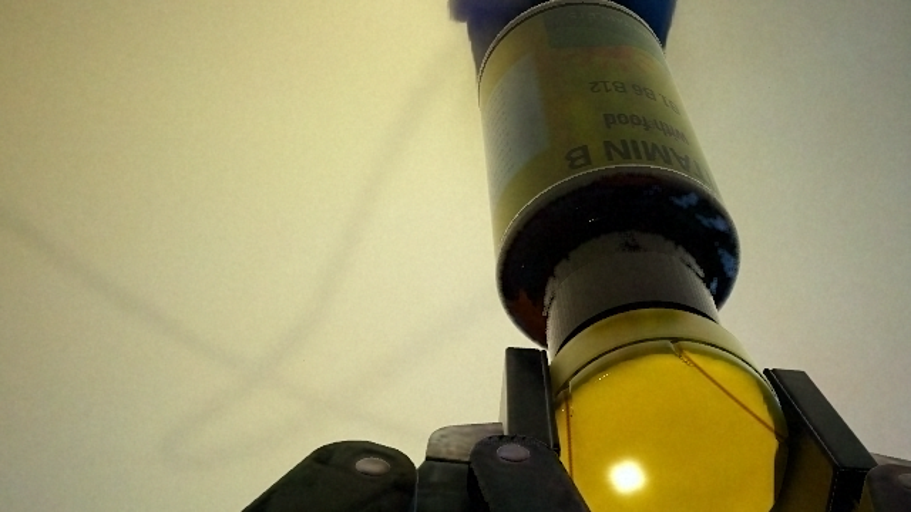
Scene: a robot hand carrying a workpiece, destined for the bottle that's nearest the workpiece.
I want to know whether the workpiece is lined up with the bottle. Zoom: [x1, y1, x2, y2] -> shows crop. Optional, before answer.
[480, 172, 820, 512]
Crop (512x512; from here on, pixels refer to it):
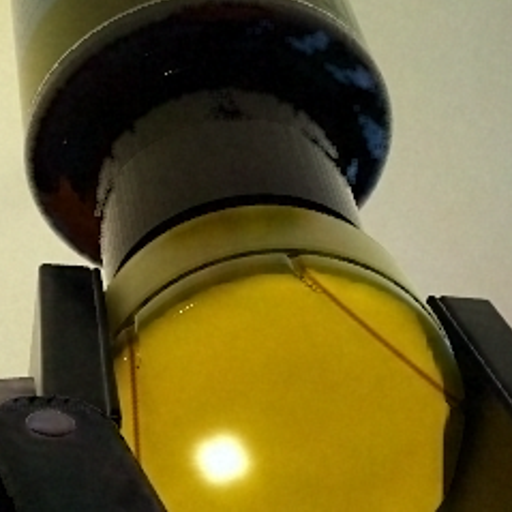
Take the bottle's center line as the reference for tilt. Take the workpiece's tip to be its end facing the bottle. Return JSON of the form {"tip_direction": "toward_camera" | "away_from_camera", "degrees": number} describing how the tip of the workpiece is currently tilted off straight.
{"tip_direction": "away_from_camera", "degrees": 18.4}
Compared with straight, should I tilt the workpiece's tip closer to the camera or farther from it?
Closer to the camera.
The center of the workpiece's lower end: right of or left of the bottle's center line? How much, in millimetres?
0.4 mm left
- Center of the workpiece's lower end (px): (255, 359)
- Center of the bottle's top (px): (241, 290)
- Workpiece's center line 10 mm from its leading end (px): (270, 407)
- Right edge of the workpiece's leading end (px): (425, 319)
